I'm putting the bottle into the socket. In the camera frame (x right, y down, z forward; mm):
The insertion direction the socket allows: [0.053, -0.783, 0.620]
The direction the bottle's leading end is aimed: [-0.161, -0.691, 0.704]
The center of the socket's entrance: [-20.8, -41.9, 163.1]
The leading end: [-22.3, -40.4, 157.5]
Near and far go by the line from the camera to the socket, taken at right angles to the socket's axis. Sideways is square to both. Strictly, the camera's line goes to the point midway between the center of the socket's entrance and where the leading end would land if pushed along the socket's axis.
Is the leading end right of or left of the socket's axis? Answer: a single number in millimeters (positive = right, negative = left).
-2.1
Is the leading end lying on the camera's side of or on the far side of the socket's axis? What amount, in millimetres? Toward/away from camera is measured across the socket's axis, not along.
camera's side, 2.9 mm
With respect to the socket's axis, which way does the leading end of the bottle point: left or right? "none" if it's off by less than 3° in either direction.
left
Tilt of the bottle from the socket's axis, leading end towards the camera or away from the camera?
away
